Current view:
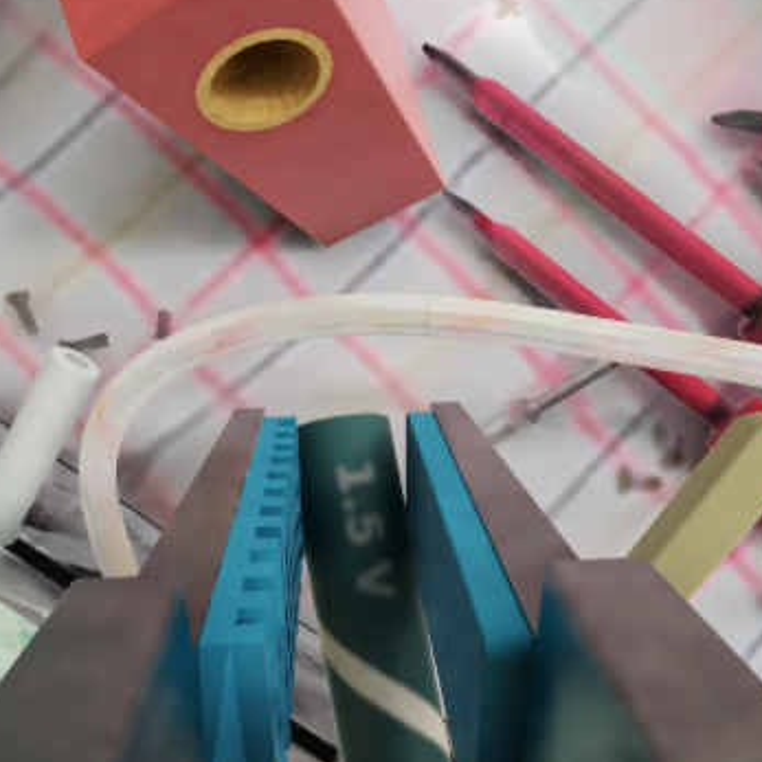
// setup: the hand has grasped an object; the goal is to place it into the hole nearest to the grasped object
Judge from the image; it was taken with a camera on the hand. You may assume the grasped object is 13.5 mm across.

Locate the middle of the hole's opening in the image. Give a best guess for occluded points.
[265, 84]
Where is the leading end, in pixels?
[336, 424]
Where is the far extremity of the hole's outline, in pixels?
[275, 118]
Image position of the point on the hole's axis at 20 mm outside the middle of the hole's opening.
[314, 232]
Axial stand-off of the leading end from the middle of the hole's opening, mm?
44.5 mm
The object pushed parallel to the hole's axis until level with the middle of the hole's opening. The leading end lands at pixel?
[225, 87]
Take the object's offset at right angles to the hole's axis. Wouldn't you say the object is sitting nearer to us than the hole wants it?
Yes
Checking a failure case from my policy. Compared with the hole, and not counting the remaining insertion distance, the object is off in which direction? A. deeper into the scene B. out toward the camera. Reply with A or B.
B
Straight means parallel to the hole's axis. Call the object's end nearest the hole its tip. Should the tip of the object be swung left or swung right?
It should be swung left.
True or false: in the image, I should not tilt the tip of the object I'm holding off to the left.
False
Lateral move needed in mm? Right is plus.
4.9 mm
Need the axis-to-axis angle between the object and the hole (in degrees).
8°
